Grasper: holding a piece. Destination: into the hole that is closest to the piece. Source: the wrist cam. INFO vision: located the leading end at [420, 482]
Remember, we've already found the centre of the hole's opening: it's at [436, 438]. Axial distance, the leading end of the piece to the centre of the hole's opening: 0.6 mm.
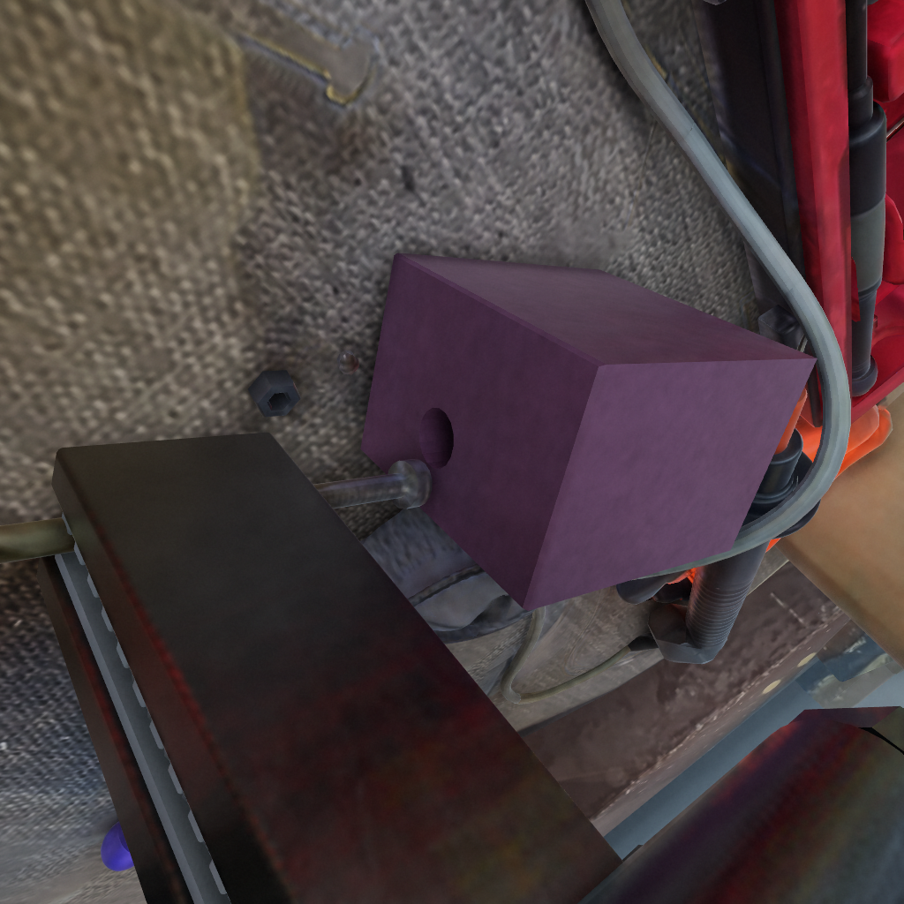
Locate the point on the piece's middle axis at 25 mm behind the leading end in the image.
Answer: [270, 504]
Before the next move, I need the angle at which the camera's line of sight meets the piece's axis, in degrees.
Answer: 48.6
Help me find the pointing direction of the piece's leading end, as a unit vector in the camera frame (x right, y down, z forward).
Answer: [0.71, -0.08, 0.70]
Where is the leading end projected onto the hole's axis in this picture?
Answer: [432, 438]
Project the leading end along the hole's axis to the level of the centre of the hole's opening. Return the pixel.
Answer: [423, 481]
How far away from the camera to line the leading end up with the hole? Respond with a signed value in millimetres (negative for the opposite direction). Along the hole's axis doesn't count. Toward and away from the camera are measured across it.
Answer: -4.5
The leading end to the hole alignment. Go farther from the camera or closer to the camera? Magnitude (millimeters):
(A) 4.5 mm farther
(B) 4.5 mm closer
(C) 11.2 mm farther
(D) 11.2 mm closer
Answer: B
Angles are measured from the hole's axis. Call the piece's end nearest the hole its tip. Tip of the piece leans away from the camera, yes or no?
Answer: Yes
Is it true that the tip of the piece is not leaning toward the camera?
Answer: Yes
